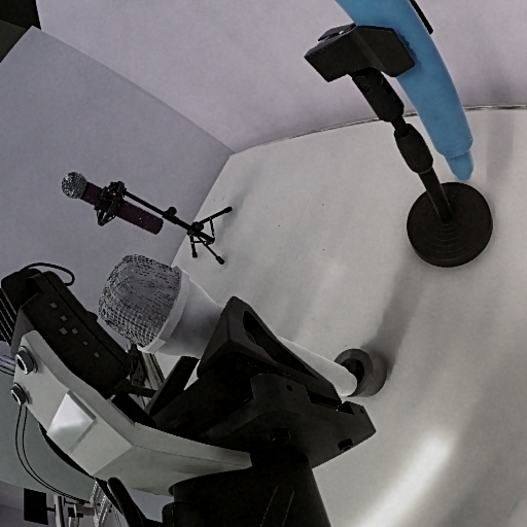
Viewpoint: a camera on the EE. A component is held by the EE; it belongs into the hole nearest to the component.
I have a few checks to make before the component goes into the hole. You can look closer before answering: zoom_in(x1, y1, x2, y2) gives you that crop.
zoom_in(290, 320, 400, 430)
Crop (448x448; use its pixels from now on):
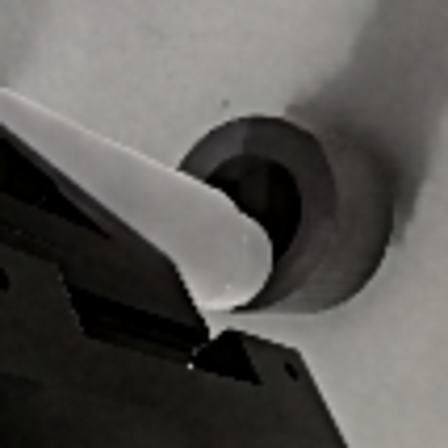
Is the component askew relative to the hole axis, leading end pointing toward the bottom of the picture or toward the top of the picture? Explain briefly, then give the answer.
Leading end at (231, 262)
30 mm back along its center line: (171, 242)
If it were straight, that would be at (168, 254)
The difference has a component of 12.1 px toward the top of the picture
At about 4.26 px/mm, that's 12.1 / 4.26 = 2.8 mm
Its tail end leans asin(2.8 / 30) = 5° that way, so its leading end points toward the bottom of the picture
Final answer: down
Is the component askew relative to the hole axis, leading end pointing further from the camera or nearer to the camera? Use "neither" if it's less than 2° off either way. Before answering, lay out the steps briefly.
Leading end at (231, 262)
30 mm back along its center line: (171, 242)
If it were straight, that would be at (168, 254)
The difference has a component of 0.2 px further from the camera
At about 3.61 px/mm, that's 0.2 / 3.61 = 0.1 mm
Its tail end leans asin(0.1 / 30) = 0° that way
Final answer: neither
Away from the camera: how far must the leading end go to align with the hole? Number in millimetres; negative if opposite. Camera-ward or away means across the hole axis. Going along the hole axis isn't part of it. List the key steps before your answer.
Leading end at (231, 262), hole at (246, 213)
Gap along the axis ≈ 4.3 mm
Pushed straight in, it lands at (239, 263)
Its miss has a component of 3.2 px nearer to the camera
Scale that way ≈ 3.36 px/mm
Offset = 3.2 / 3.36 = 1.0 mm
Final answer: +1.0
